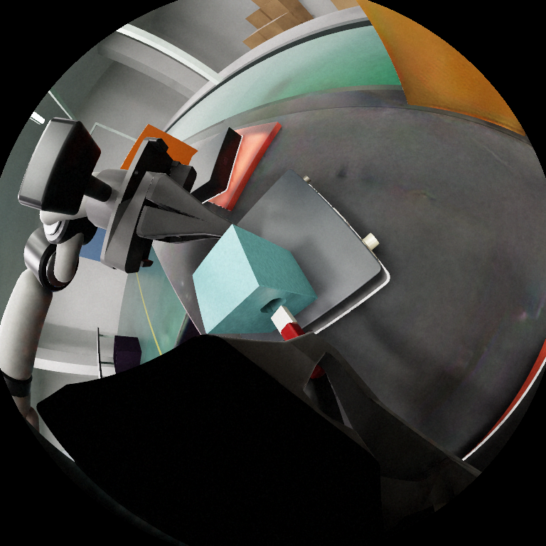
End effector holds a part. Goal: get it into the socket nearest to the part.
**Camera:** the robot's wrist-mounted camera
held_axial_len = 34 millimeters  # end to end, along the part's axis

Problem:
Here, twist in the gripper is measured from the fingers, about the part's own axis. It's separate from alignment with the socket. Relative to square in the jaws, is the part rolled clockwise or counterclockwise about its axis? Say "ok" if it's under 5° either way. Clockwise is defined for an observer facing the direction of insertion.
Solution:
ok
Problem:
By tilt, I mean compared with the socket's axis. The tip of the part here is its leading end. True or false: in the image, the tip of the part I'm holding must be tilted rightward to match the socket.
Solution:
True
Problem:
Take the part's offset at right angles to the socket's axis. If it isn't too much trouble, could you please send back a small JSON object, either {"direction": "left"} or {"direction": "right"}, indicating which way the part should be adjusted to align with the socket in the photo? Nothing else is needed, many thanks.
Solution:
{"direction": "left"}
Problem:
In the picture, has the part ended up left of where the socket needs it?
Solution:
No
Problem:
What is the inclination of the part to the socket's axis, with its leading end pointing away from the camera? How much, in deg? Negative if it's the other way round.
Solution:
16
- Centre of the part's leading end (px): (278, 312)
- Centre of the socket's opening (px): (273, 305)
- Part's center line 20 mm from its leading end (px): (301, 346)
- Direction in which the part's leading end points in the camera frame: [-0.43, -0.53, 0.73]
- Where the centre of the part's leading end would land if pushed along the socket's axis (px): (274, 304)
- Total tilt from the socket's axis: 18°
